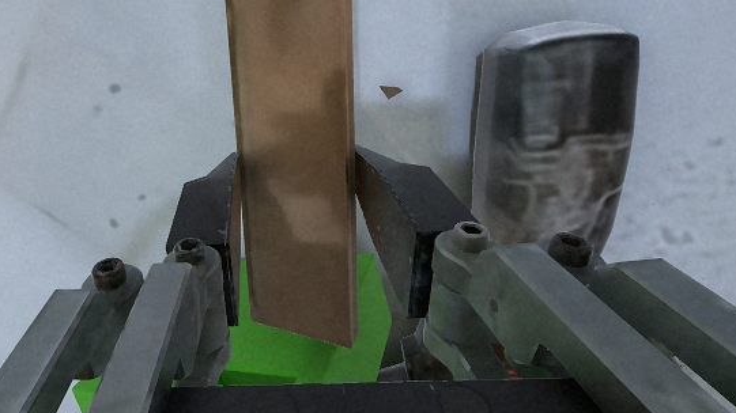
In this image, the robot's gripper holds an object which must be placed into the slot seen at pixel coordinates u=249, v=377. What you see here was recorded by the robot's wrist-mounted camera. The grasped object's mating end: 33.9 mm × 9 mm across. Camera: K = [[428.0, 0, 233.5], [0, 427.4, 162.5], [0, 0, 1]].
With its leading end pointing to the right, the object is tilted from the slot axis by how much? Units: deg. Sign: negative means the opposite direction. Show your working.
Leading end at (302, 329)
50 mm back along its center line: (295, 180)
If it were straight, that would be at (257, 186)
The difference has a component of 37.0 px to the right
At about 3.3 px/mm, that's 37.0 / 3.3 = 11.2 mm
Its back end leans asin(11.2 / 50) = 13° that way, so its leading end points to the left
Final answer: -13
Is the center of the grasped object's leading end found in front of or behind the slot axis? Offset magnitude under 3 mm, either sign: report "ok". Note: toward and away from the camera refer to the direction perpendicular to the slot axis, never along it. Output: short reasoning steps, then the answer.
Leading end at (302, 329), slot at (249, 377)
Gap along the axis ≈ 15.2 mm
Pushed straight in, it lands at (315, 368)
Its miss has a component of 14.4 px toward the viewer
Scale that way ≈ 1.99 px/mm
Offset = 14.4 / 1.99 = 7.2 mm
Final answer: In front
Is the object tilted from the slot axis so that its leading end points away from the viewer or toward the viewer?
Away
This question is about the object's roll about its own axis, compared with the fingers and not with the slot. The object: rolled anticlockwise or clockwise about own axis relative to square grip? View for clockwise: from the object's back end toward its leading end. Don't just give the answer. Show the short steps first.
Across its leading end, its midline runs from (256, 317) to (355, 341)
Square in the fingers, that would run from (251, 331) to (355, 327)
So it's rolled about 26° clockwise
Final answer: Clockwise
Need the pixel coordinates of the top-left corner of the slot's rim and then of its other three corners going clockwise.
(215, 362), (300, 371), (289, 394), (201, 382)
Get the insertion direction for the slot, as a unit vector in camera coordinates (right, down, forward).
[0.30, 0.94, 0.18]
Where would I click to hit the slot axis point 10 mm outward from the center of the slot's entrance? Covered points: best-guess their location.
(240, 352)
